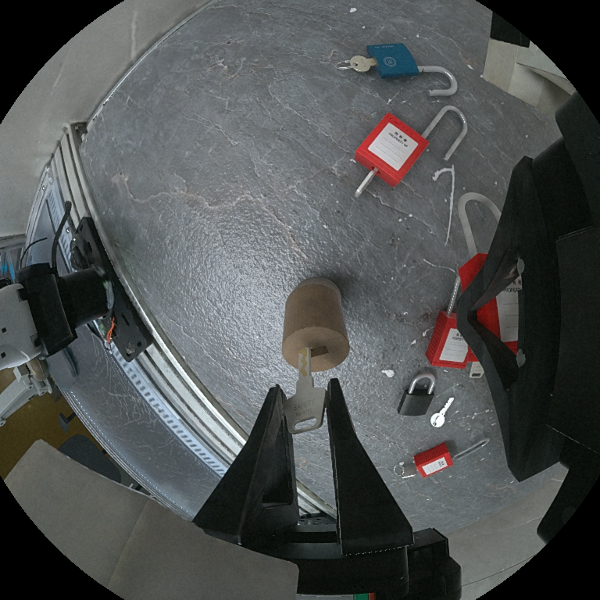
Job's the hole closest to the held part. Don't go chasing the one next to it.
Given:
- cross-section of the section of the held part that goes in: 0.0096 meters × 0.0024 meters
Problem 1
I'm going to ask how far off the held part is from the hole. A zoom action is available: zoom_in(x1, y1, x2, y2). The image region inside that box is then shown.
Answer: zoom_in(240, 290, 360, 410)
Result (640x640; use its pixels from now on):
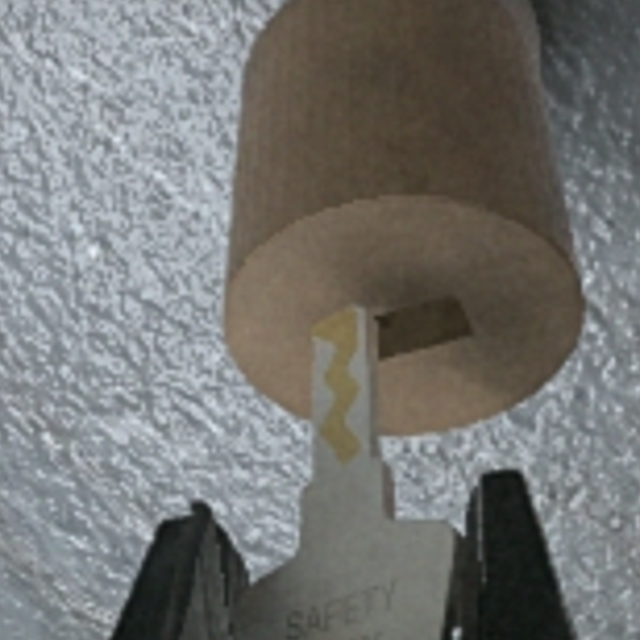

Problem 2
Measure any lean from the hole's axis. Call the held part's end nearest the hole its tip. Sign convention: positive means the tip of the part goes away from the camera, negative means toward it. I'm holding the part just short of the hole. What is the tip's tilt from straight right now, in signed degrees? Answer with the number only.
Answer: 3

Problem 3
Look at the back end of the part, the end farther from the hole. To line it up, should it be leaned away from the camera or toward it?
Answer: Away

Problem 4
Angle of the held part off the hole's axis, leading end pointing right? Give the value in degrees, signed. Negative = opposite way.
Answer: 0

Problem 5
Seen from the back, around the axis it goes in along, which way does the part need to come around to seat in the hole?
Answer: Clockwise

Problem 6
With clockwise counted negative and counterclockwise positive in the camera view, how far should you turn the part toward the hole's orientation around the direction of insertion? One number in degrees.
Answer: -11°

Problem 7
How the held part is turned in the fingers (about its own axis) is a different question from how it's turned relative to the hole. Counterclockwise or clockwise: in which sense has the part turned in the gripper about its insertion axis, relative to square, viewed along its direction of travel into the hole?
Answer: Counterclockwise

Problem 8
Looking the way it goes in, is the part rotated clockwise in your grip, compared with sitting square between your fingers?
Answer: No

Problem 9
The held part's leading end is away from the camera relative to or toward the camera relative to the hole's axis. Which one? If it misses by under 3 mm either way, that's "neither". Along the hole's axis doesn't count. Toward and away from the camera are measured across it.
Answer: toward

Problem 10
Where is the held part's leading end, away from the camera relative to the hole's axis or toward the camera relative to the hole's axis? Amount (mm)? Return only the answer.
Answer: toward, 9.5 mm
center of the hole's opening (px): (404, 331)
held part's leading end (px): (343, 315)
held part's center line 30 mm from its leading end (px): (344, 539)
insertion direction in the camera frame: [0.00, -0.60, 0.80]

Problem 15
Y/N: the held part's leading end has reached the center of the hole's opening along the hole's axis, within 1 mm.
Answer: no
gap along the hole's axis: 5.6 mm
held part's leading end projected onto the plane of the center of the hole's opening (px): (342, 279)
